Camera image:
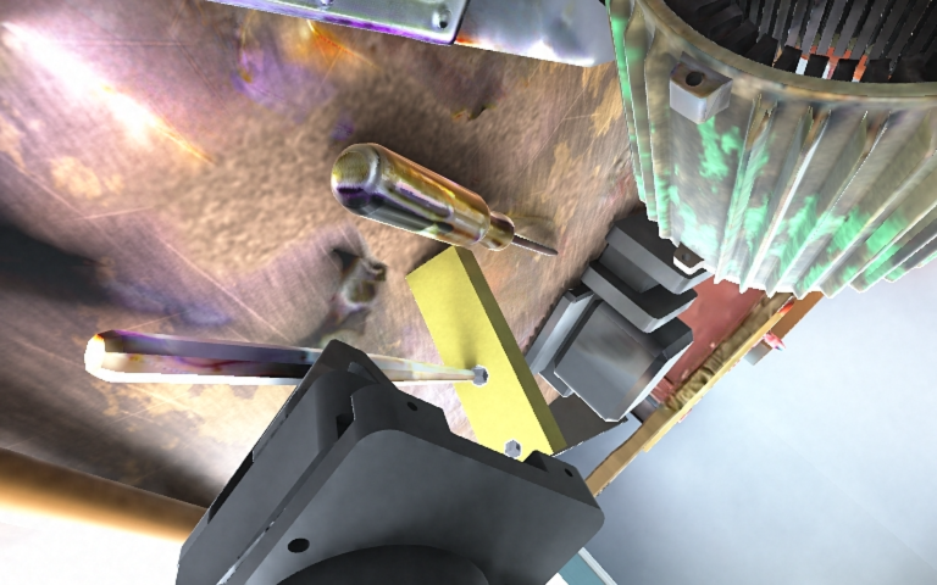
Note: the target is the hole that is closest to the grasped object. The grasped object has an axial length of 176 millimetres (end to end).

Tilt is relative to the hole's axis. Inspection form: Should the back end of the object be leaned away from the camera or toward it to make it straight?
The back end should be leaned 6° toward the camera.

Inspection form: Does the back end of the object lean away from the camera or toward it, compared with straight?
The back end leans 6° away from the camera.

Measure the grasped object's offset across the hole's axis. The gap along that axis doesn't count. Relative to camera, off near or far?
Far

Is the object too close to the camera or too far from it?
Too far

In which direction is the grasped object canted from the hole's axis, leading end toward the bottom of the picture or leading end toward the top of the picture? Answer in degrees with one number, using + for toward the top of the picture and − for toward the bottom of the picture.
-4

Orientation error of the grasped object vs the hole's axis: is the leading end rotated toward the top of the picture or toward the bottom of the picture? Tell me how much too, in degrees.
4° down
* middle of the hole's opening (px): (479, 376)
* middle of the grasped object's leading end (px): (470, 375)
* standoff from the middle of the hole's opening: 0.1 cm
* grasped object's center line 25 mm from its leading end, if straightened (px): (447, 377)
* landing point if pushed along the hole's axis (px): (470, 375)
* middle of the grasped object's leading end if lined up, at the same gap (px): (478, 376)
